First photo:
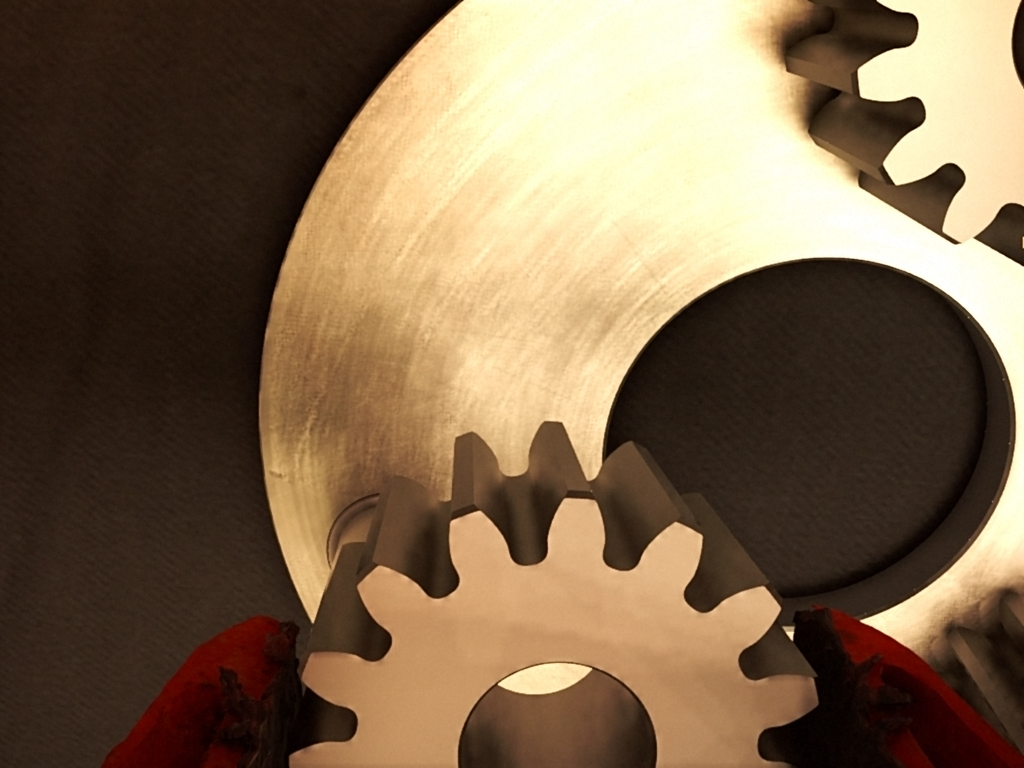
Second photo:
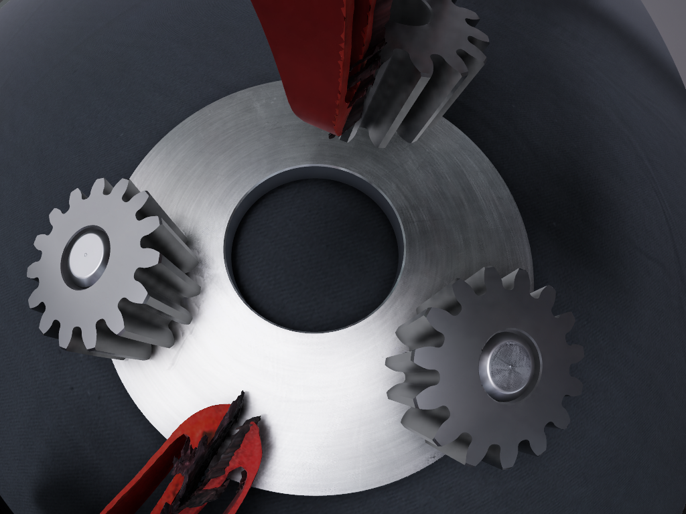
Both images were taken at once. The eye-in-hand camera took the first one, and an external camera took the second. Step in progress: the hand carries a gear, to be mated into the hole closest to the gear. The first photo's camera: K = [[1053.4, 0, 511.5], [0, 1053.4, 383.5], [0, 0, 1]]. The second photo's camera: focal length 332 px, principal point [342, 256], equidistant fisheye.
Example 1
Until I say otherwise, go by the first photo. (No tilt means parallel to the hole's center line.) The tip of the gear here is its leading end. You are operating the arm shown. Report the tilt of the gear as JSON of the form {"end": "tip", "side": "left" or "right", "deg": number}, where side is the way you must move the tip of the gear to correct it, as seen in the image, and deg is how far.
{"end": "tip", "side": "right", "deg": 6}
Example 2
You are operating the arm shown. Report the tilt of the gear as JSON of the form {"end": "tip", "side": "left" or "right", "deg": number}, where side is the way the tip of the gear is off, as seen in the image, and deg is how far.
{"end": "tip", "side": "left", "deg": 6}
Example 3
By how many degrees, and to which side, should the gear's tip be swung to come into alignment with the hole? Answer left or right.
6 degrees, right
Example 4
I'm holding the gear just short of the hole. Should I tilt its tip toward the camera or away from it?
Toward the camera.
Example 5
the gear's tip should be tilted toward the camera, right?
yes
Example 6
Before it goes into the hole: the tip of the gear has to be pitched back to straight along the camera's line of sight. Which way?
Toward the lens
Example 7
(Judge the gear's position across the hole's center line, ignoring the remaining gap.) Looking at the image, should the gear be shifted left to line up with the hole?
No
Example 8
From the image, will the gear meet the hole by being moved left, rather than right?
No
